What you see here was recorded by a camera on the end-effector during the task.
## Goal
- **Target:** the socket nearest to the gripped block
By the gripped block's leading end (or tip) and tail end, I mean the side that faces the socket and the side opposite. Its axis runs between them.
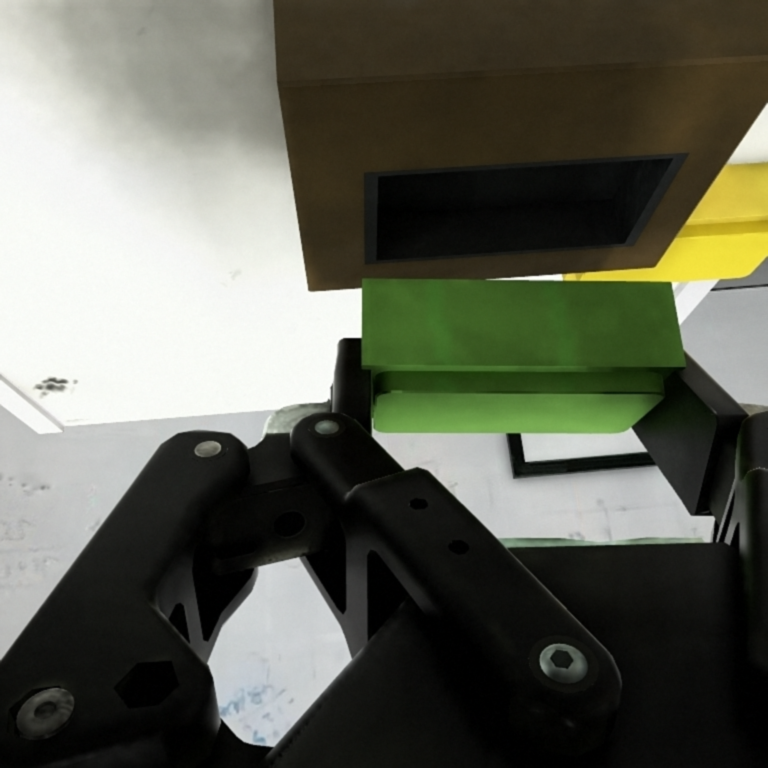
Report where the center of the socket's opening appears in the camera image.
x=513, y=213
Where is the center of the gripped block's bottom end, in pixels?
x=503, y=315
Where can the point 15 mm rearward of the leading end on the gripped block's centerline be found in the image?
x=508, y=376
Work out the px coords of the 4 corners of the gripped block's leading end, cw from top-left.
x=361, y=278, x=671, y=281, x=619, y=345, x=361, y=343
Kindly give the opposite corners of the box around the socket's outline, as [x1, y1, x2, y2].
[376, 158, 673, 260]
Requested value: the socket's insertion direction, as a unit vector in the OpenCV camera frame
[-0.09, -0.92, 0.39]
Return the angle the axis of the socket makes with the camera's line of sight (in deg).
56
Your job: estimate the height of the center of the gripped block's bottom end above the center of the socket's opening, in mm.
25
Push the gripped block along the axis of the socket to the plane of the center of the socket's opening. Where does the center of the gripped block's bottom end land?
x=486, y=222
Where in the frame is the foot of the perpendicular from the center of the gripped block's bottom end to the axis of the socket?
x=532, y=306
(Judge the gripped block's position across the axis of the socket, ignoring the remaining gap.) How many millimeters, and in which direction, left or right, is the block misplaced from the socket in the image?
7 mm, left
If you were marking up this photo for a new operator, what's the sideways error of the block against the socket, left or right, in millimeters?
Left, 7 mm
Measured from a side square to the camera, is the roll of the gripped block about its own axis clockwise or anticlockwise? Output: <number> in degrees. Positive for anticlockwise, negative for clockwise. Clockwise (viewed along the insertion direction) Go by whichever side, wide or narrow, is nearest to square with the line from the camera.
-13
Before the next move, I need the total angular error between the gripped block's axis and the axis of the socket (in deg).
5
